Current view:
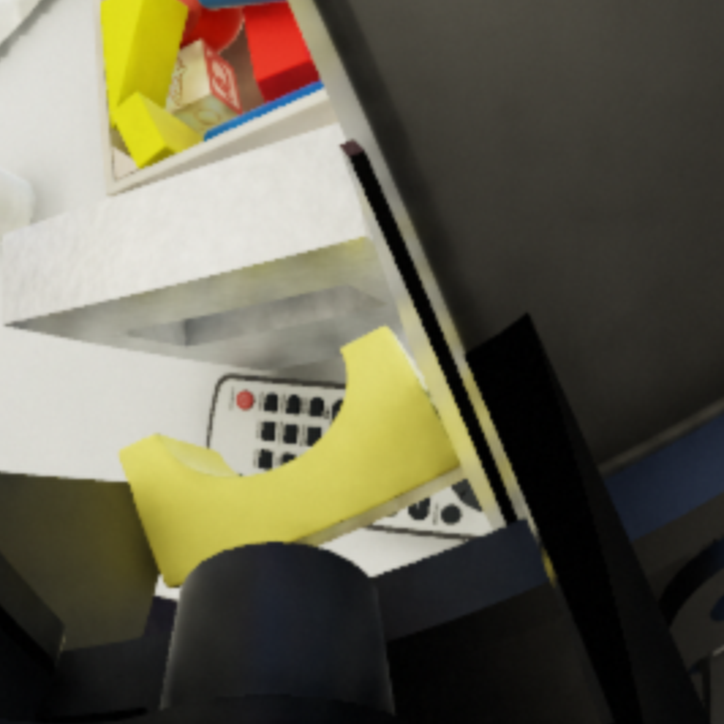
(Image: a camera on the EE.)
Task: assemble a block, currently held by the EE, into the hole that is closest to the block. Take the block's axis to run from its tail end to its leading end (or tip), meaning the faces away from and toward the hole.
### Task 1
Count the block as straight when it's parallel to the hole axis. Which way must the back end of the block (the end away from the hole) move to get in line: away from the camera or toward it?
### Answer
Away from the camera
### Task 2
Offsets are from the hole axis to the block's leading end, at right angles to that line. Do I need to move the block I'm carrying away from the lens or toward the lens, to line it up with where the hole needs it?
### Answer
I need to move it away from the lens.
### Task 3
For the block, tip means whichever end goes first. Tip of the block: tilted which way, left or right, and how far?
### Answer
14° to the left
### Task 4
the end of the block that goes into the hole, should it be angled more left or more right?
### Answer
right
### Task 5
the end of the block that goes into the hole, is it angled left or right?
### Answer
left
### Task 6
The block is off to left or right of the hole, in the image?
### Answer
Right
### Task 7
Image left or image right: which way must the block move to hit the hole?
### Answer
Image left
